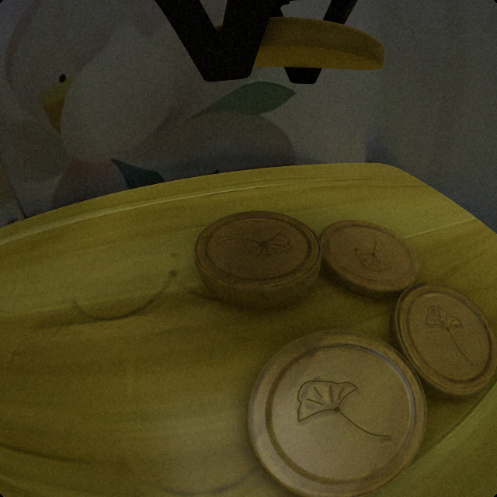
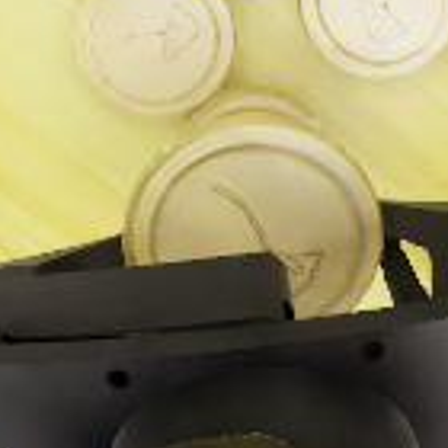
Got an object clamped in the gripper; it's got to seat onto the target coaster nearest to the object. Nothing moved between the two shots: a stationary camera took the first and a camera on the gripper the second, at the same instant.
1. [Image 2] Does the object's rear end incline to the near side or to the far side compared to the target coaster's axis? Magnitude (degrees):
1° to the far side

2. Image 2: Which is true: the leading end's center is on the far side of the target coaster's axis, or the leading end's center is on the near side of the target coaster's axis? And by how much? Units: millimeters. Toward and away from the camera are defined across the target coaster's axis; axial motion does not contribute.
15.4 mm to the near side

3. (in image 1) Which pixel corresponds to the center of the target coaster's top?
[257, 241]

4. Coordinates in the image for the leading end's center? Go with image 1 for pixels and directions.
[287, 59]

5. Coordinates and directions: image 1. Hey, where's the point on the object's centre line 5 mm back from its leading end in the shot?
[287, 49]

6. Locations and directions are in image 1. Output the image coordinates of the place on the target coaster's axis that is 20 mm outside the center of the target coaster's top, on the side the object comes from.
[257, 212]

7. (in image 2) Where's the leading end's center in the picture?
[253, 235]

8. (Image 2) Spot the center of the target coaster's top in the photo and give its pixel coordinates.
[253, 173]

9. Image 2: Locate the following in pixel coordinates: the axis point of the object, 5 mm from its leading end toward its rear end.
[253, 243]

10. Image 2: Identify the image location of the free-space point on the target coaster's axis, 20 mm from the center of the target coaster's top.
[254, 188]

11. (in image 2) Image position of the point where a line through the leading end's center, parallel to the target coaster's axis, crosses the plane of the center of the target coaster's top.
[252, 142]

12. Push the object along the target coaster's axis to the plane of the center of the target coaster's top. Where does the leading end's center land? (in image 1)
[280, 249]
